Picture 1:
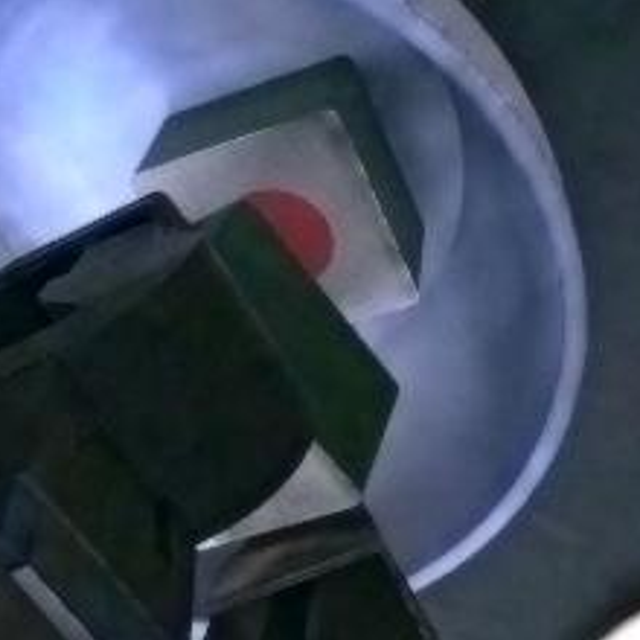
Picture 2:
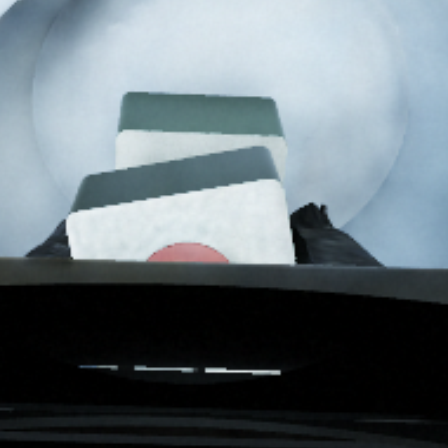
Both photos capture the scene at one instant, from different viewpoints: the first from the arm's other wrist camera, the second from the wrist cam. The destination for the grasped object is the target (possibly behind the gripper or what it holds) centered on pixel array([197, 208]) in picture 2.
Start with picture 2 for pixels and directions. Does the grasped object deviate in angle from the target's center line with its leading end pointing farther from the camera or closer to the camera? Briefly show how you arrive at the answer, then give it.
Leading end at (189, 244)
10 mm back along its center line: (190, 265)
If it were straight, that would be at (190, 274)
The difference has a component of 8.4 px closer to the camera
At about 4.52 px/mm, that's 8.4 / 4.52 = 1.9 mm
Its rear end leans asin(1.9 / 10) = 11° that way, so its leading end points farther from the camera
Answer: farther
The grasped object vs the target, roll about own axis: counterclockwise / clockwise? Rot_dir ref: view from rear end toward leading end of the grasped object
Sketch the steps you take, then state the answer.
Across its leading end, its midline runs from (96, 260) to (284, 229)
Matched to the target, that would run from (94, 240) to (285, 249)
So it's rolled about 13° counterclockwise
Answer: counterclockwise
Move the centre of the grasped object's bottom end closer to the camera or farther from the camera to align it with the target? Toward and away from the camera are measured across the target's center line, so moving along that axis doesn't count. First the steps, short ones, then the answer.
Picture 2: leading end at (189, 244), target at (197, 208)
Picture 1: leading end at (237, 334), target at (275, 243)
Let g be the gap along the axis, d the offset away from picture 2's camera, and s the offset to the right in picture 2
s ≈ -2.0 mm
In picture 2 it looks 7.0 mm out along the axis: 0.51 g + 0.86 d + 0.01 s = 7.0
In picture 1 it looks 14.4 mm out along the axis: 0.54 g - 0.59 d - 0.6 s = 14.4
Solving: g = 20.2 mm, d = -3.8 mm
Answer: farther
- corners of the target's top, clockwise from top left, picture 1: (122, 178), (334, 106), (423, 306), (223, 360)
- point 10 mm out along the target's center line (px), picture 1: (264, 277)
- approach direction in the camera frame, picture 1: [0.14, -0.54, 0.83]
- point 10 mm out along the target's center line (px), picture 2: (199, 232)
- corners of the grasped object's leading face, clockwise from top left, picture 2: (78, 175), (269, 142), (298, 312), (114, 342)
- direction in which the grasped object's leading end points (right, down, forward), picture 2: [0.01, -0.21, 0.98]
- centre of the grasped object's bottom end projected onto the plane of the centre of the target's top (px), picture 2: (187, 193)
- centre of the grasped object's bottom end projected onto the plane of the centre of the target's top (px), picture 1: (261, 261)
